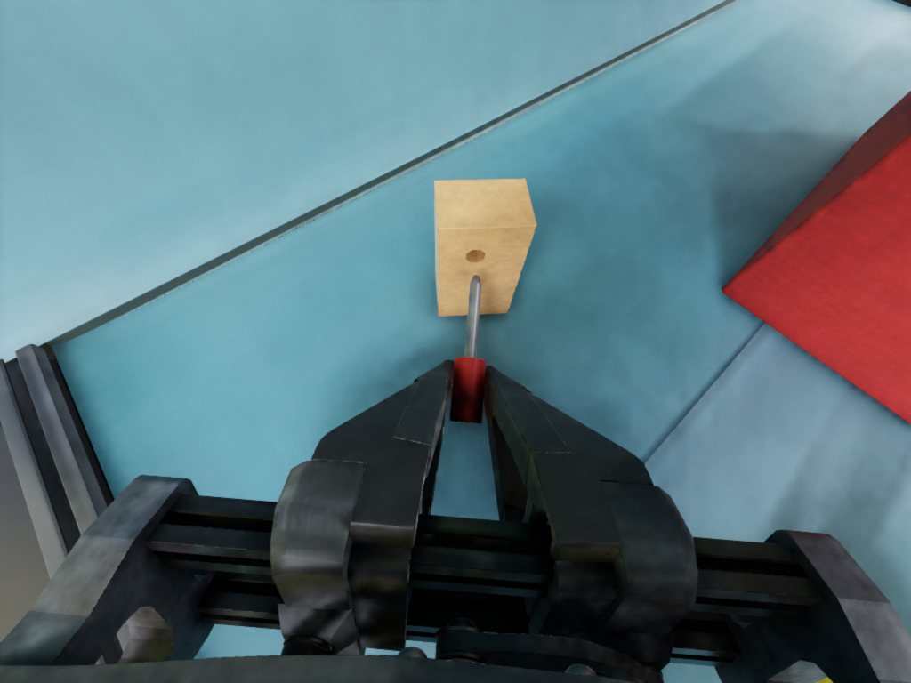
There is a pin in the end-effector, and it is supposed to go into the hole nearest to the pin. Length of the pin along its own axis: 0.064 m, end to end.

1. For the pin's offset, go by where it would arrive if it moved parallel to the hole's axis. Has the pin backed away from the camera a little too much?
Yes

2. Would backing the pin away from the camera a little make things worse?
Yes

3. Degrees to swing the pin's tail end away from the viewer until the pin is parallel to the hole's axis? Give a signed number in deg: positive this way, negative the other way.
-13

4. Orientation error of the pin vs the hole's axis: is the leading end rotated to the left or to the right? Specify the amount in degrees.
11 degrees right

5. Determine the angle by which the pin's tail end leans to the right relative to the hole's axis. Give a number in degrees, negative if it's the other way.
-11

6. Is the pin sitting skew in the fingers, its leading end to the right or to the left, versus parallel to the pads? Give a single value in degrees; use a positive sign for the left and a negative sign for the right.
0
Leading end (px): (476, 275)
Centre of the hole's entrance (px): (475, 256)
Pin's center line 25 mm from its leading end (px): (472, 330)
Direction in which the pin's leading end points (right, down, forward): [0.08, -0.98, 0.20]
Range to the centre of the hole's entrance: 16.2 cm
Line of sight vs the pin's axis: 68 degrees
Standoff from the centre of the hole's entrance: 7.1 mm
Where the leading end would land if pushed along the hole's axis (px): (474, 263)
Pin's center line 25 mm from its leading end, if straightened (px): (482, 324)
